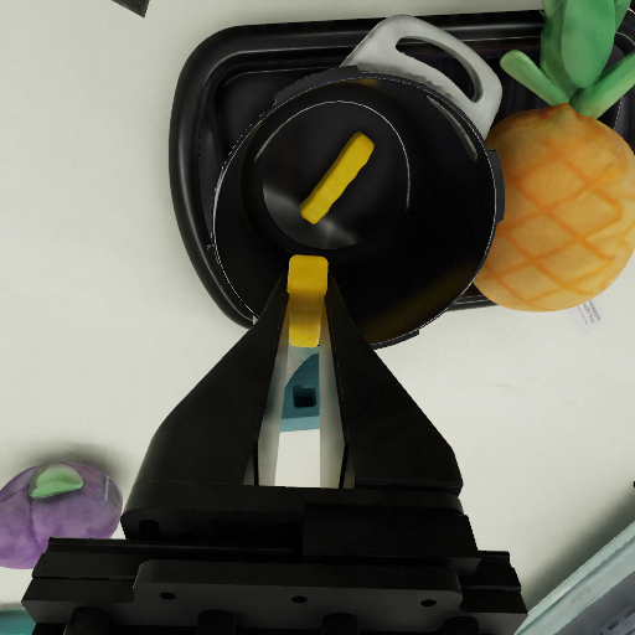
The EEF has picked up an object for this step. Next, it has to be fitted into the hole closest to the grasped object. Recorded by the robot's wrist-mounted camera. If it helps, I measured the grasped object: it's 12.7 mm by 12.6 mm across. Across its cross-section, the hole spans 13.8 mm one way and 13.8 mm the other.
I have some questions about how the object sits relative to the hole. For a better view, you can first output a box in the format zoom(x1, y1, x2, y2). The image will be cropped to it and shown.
zoom(200, 240, 400, 440)
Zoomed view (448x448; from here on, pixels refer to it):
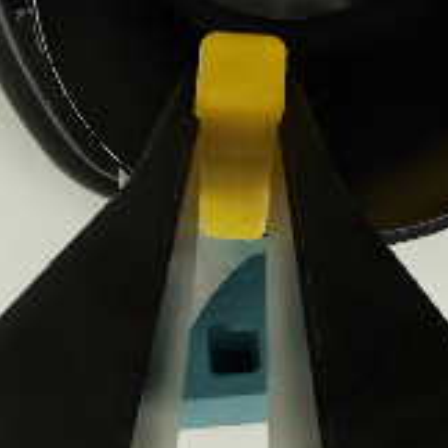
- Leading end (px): (232, 212)
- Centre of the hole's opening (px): (234, 348)
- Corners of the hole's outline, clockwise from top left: (206, 325), (257, 321), (261, 371), (210, 376)
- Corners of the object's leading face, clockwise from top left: (206, 181), (262, 185), (259, 243), (201, 239)
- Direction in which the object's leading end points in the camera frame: [-0.05, 0.40, 0.92]
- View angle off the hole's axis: 16.1°
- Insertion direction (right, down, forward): [-0.05, 0.44, 0.90]
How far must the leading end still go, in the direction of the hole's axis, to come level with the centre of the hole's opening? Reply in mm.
Hard to tell from this far: about 84 to 112 mm. A closer look would settle it.
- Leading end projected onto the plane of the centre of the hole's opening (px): (223, 355)
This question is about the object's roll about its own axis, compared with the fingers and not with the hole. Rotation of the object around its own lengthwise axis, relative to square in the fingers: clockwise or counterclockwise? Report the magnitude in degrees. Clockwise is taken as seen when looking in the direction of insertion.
1.3° clockwise
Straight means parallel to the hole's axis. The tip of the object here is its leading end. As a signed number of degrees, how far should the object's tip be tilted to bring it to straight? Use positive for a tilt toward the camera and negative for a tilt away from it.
+2.8°
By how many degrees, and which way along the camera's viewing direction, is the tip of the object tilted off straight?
2.8° away from the camera
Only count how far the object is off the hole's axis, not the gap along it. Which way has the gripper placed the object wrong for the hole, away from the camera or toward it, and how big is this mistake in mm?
Toward the camera, 2.1 mm.
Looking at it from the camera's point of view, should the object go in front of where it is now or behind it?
behind
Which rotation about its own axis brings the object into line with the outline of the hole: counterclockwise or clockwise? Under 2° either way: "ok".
Counterclockwise
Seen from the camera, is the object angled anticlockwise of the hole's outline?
No
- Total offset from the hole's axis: 3.5 mm
